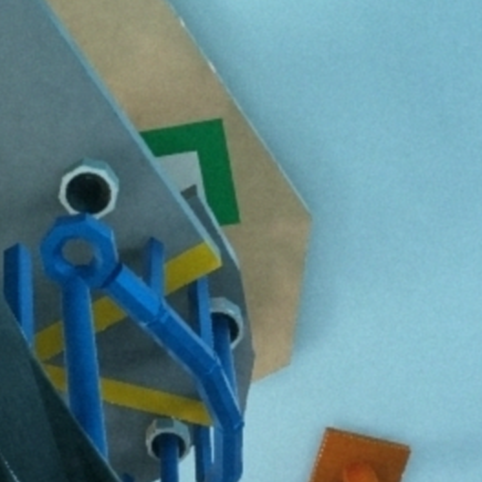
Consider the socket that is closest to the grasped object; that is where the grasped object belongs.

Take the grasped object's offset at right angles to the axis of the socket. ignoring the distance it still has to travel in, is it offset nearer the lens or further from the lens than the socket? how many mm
further from the lens, 1.7 mm

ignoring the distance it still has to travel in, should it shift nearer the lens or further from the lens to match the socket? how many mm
nearer the lens, 1.7 mm

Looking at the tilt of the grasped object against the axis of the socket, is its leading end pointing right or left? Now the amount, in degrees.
left, 10°

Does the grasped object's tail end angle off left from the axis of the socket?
no

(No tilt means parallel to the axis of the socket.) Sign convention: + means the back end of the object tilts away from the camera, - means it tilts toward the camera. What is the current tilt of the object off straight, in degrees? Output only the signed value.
+12

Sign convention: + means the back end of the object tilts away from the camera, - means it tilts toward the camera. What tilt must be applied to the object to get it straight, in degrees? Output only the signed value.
-12
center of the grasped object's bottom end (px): (73, 279)
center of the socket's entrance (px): (77, 257)
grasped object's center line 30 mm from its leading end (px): (83, 389)
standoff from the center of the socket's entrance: 6.9 mm
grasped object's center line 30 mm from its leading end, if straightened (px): (60, 358)
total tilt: 15°
